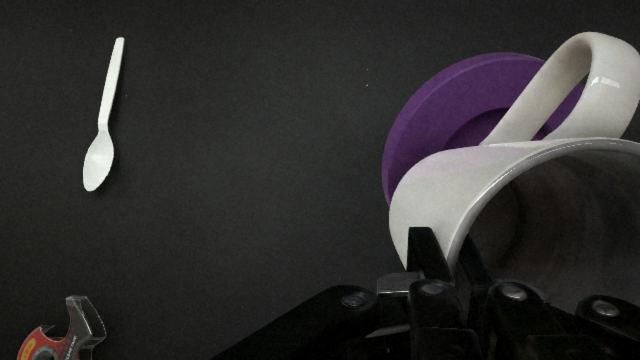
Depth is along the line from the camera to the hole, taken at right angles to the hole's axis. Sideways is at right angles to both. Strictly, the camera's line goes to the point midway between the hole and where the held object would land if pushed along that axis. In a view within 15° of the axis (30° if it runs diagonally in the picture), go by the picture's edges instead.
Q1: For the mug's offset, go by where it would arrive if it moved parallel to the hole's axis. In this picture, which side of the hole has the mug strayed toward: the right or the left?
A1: It has strayed toward the left.

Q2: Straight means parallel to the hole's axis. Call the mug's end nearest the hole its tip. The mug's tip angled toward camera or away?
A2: away

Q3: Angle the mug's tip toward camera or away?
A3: toward
